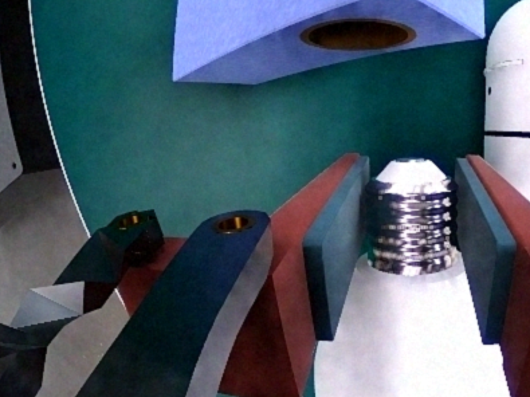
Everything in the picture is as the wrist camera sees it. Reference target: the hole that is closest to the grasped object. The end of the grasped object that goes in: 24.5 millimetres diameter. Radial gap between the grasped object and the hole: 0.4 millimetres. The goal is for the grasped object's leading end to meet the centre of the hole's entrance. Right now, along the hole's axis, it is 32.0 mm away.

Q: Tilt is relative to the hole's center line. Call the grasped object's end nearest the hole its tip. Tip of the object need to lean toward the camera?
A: No

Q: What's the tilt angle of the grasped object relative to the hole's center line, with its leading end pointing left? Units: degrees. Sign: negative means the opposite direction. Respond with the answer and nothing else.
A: +0.5

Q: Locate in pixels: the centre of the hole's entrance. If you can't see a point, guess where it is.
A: x=358, y=36

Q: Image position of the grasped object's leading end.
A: x=410, y=158

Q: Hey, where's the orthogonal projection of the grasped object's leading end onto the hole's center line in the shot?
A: x=359, y=160

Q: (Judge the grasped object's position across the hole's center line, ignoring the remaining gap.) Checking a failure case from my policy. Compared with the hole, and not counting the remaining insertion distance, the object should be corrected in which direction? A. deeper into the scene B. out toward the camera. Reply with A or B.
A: B

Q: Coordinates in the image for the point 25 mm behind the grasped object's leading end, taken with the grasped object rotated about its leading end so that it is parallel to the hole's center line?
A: x=411, y=251

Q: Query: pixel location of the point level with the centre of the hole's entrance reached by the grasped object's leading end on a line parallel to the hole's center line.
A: x=410, y=38
